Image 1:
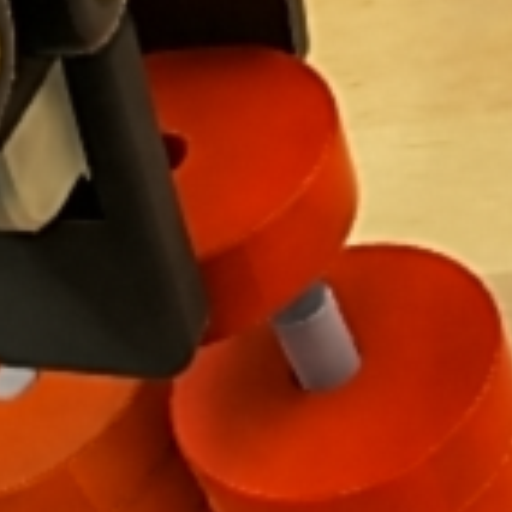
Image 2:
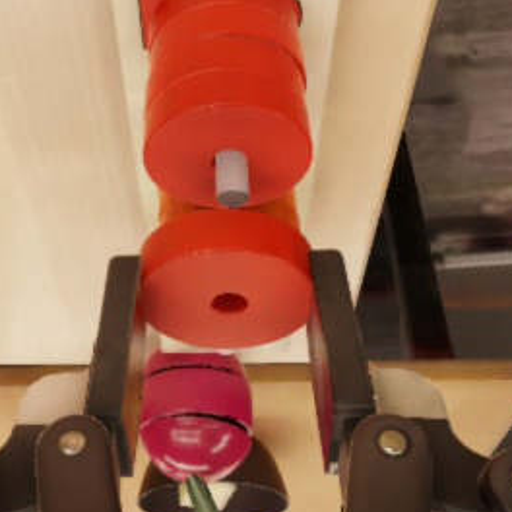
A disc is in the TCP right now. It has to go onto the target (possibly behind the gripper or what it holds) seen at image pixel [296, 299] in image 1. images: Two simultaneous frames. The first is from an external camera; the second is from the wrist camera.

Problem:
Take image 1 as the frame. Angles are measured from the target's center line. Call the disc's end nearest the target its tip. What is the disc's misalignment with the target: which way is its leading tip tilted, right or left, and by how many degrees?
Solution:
Left, 4 degrees
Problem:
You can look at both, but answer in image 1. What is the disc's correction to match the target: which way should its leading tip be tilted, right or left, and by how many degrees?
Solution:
Right, 4 degrees
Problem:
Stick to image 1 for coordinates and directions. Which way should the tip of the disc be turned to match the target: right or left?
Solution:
Right
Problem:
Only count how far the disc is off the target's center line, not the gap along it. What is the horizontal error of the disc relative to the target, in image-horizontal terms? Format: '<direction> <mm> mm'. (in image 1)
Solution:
left 7.3 mm
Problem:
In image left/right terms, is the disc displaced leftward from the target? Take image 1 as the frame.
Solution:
Yes
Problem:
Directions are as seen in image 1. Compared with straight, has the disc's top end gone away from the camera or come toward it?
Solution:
Toward
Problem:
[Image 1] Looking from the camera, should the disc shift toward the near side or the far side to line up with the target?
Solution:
Near side
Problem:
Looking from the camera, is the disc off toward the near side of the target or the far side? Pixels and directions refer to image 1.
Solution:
Far side
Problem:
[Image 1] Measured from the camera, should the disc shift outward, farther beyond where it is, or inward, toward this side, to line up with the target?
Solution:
Inward
